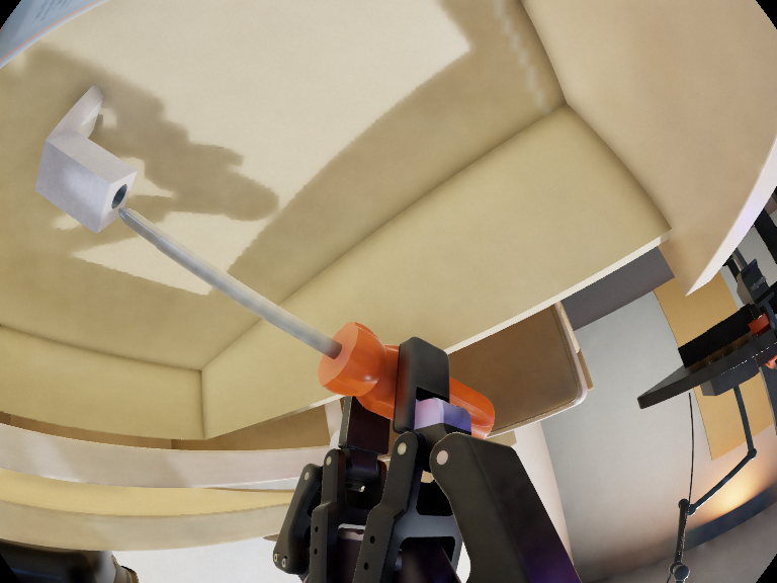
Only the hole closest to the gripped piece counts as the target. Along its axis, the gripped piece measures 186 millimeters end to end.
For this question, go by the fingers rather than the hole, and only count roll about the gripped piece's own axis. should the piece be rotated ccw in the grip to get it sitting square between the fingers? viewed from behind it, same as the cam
yes
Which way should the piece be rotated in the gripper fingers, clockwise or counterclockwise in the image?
Counterclockwise
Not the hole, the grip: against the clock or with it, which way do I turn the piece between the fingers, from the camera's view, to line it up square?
against
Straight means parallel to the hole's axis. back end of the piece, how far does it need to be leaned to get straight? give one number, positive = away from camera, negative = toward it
+4°
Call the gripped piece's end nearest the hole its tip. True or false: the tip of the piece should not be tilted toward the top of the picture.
True
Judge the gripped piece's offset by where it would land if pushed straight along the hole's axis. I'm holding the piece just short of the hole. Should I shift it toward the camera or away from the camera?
I should shift it away from the camera.
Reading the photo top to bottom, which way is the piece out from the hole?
Toward the bottom
